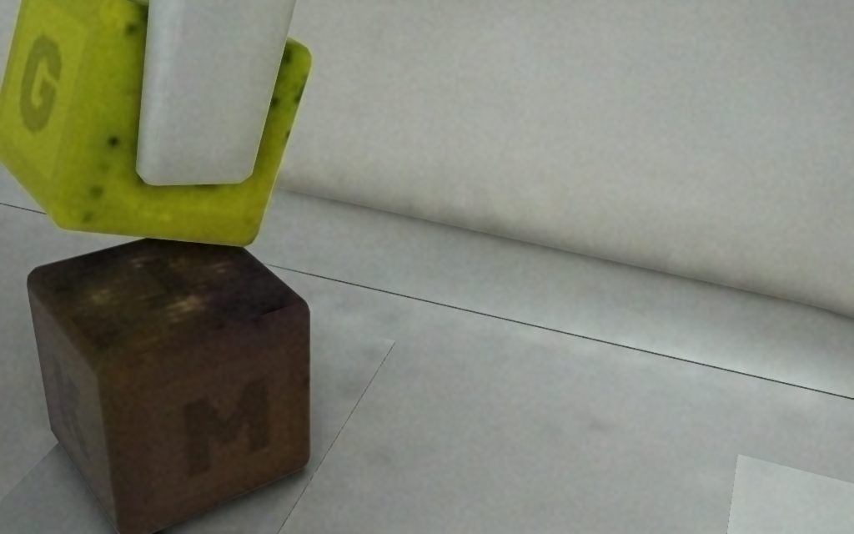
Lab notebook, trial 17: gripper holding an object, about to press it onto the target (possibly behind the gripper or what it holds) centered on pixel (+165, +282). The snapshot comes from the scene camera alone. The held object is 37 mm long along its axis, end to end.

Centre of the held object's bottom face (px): [120, 202]
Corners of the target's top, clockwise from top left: [24, 265], [213, 216], [310, 299], [103, 367]
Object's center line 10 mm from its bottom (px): [134, 148]
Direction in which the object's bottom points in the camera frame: [-0.33, 0.90, 0.27]
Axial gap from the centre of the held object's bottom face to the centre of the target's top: 8.0 mm
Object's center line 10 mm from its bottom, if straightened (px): [114, 149]
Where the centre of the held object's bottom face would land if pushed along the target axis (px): [124, 242]
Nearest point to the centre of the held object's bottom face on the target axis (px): [161, 240]

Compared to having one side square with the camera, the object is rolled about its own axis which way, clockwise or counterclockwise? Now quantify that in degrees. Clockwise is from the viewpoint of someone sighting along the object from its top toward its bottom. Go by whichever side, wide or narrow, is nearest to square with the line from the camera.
27° counterclockwise

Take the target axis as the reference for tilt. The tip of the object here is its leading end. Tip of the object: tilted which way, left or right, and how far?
19° to the left

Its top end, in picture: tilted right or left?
right

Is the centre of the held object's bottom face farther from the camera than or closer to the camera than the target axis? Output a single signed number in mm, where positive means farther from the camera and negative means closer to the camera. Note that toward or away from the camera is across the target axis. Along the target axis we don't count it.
15.2

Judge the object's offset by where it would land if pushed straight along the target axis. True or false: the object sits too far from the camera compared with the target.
True

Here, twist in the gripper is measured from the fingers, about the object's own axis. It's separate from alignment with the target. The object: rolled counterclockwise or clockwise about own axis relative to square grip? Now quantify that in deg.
2° counterclockwise

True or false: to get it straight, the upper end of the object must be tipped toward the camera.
True
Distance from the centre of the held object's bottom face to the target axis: 16.4 mm
